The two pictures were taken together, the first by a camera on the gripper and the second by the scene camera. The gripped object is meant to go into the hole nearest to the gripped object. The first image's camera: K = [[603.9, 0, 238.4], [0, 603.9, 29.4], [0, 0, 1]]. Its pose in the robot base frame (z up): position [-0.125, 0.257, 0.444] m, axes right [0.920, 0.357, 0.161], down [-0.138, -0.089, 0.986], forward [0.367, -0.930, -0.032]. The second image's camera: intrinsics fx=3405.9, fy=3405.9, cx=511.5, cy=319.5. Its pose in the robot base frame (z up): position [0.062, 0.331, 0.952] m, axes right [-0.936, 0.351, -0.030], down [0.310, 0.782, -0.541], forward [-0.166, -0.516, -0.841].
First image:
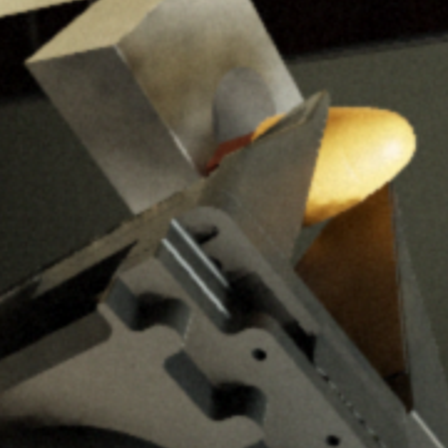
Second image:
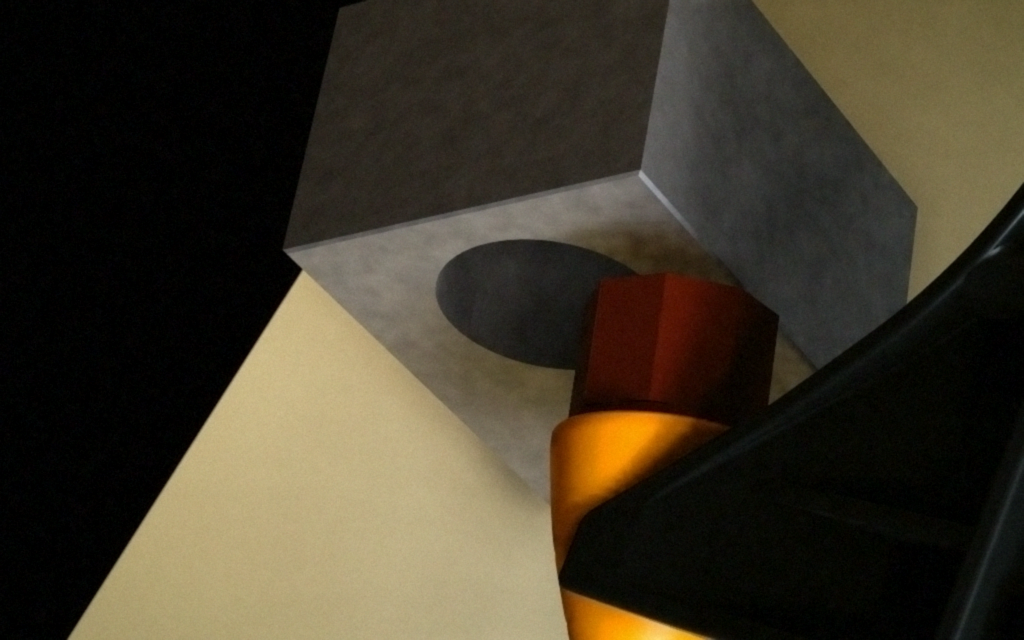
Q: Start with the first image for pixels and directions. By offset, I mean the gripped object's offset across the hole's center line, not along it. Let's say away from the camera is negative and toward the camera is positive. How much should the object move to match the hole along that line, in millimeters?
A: -18.6 mm

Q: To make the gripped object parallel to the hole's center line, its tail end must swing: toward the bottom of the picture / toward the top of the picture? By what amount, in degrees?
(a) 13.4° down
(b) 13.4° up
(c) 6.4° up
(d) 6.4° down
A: a

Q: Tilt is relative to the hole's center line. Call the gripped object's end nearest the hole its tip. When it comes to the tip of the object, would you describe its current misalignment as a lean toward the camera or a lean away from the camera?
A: Away
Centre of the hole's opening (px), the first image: (246, 116)
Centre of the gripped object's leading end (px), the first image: (237, 186)
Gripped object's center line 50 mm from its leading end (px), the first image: (353, 149)
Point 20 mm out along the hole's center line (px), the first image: (288, 113)
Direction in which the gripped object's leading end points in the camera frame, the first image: [-0.69, 0.38, 0.61]
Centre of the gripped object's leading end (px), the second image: (681, 306)
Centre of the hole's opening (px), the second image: (550, 306)
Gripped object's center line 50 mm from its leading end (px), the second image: (645, 606)
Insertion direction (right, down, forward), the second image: [0.16, -0.83, 0.53]
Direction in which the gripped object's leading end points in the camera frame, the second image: [0.13, -0.94, 0.31]
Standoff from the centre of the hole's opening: 10.3 mm
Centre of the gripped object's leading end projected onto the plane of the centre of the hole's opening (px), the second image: (690, 254)
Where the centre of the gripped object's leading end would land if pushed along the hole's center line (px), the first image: (215, 185)

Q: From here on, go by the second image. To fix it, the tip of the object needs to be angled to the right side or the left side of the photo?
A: It needs to be angled to the right side.

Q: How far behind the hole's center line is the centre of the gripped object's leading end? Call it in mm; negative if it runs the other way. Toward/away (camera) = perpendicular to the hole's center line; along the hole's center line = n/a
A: -22.8
